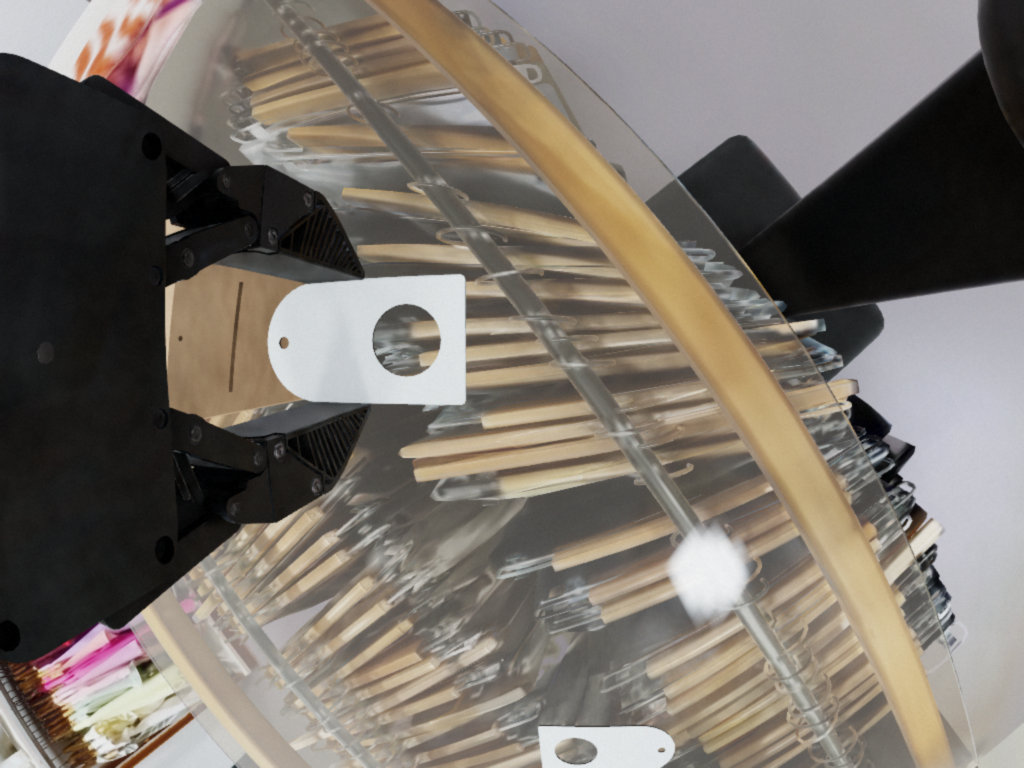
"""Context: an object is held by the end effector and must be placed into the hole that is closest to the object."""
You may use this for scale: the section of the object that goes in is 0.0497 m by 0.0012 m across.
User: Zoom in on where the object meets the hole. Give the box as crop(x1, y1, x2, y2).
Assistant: crop(120, 160, 480, 520)
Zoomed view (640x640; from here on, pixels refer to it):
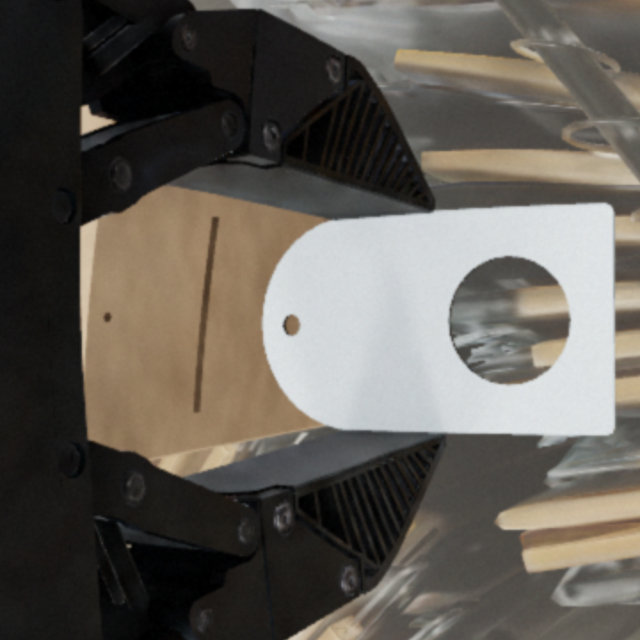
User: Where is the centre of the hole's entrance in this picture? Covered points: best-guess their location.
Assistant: (204, 315)
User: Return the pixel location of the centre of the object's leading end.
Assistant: (263, 326)
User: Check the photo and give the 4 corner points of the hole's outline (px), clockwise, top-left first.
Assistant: (212, 216), (219, 217), (199, 412), (193, 413)
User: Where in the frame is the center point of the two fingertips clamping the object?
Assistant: (393, 323)
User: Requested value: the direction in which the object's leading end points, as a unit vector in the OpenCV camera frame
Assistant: [-0.99, -0.01, 0.10]
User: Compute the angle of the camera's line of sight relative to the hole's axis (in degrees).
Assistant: 46
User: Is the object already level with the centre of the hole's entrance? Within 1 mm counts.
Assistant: No
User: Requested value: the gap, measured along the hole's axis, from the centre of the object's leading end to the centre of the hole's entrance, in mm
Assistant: 21.7
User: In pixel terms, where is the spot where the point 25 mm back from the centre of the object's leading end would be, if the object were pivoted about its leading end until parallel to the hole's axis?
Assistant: (343, 341)
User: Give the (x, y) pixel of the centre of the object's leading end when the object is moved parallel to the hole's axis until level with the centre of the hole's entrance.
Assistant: (203, 314)
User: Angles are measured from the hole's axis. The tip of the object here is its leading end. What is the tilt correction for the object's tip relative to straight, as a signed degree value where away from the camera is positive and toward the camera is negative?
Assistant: +5°
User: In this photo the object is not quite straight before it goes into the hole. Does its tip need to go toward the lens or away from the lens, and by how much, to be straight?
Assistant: Away from the lens, 5°
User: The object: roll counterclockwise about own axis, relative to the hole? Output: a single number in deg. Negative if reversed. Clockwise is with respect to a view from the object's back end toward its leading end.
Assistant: 0
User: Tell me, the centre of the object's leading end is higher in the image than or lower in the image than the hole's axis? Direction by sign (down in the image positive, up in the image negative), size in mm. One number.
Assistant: -0.2
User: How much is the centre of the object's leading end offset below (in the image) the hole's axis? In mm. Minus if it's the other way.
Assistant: -0.2
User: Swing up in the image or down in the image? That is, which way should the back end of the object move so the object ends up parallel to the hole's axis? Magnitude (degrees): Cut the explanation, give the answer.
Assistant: 10° down
